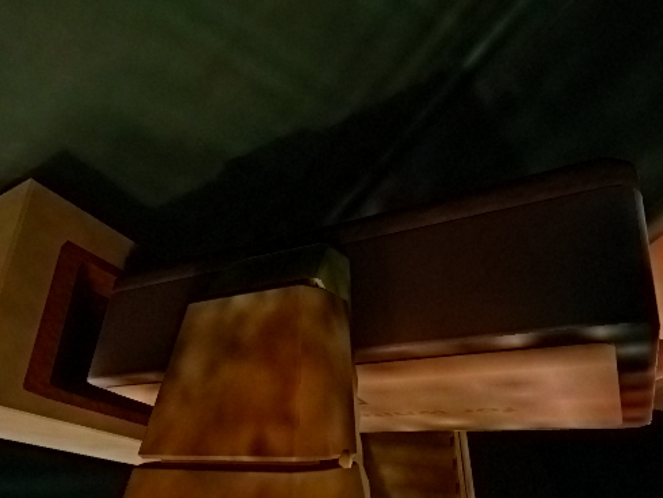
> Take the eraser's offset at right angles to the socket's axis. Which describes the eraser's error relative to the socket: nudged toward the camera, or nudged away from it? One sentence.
It's nudged away from the camera.
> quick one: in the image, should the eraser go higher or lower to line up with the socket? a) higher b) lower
a
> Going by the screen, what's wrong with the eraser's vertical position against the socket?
It's low
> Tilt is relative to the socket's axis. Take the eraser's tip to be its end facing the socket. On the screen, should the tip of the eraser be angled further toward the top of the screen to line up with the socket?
No
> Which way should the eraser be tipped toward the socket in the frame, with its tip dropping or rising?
dropping
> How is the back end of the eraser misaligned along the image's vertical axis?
Tilted down
